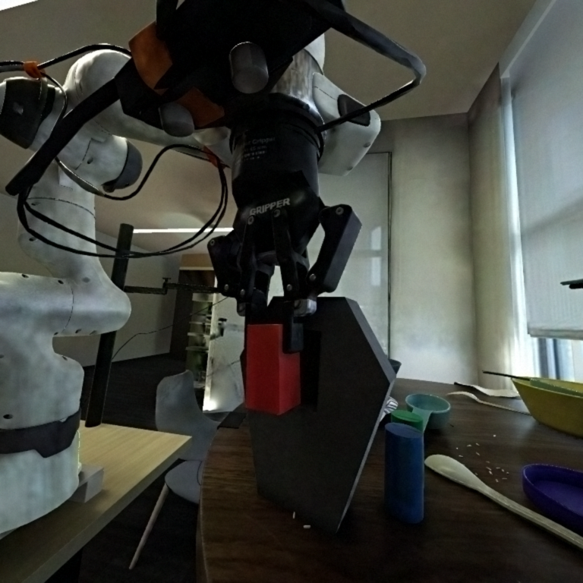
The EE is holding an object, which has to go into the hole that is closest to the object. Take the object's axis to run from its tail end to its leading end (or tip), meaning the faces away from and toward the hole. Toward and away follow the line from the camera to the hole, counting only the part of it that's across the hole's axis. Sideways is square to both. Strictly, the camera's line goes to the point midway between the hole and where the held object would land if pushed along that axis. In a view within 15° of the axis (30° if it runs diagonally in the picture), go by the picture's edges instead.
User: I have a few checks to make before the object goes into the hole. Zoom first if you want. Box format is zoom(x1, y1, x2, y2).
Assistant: zoom(200, 270, 350, 420)
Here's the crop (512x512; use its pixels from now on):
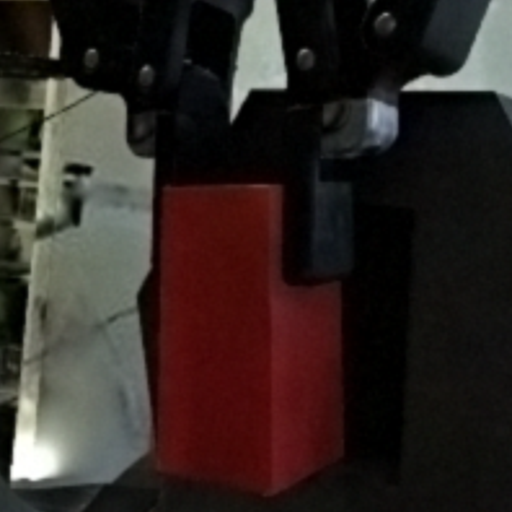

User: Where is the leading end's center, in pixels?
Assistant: [288, 312]

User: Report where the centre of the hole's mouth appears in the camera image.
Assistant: [345, 333]

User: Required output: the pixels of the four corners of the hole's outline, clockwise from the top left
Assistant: [298, 197], [413, 208], [398, 487], [280, 453]

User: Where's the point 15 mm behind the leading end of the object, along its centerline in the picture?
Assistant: [251, 321]

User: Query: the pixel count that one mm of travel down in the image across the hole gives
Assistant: 4.4

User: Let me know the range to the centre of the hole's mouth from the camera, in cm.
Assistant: 20.3 cm

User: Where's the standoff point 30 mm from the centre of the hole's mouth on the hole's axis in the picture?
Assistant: [278, 353]

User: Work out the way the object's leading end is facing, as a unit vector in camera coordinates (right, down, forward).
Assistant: [0.52, 0.12, 0.84]

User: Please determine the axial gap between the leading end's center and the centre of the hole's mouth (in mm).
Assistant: 9.3

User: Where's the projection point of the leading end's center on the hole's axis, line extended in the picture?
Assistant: [326, 339]

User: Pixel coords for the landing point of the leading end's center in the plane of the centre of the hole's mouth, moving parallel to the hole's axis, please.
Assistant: [308, 308]

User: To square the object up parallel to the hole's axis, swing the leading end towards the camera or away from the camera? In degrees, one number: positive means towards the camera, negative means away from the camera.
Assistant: -1

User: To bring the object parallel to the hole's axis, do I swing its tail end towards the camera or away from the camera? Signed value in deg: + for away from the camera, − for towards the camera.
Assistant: -1

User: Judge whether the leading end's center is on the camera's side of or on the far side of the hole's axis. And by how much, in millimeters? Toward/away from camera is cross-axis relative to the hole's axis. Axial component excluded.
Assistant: 8.6 mm to the far side

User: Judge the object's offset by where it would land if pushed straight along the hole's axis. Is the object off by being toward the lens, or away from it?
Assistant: Away from the lens, 8.6 mm.

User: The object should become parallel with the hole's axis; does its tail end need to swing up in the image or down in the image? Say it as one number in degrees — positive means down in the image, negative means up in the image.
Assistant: -1

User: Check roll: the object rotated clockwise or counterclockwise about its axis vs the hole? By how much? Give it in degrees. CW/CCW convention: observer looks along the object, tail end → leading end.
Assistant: 5° counterclockwise

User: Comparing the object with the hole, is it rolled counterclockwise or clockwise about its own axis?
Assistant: Counterclockwise

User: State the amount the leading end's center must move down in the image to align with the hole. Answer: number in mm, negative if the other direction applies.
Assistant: +7.7

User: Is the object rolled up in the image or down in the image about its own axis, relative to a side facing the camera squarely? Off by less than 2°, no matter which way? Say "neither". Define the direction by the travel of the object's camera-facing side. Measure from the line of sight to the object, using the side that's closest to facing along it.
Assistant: Down
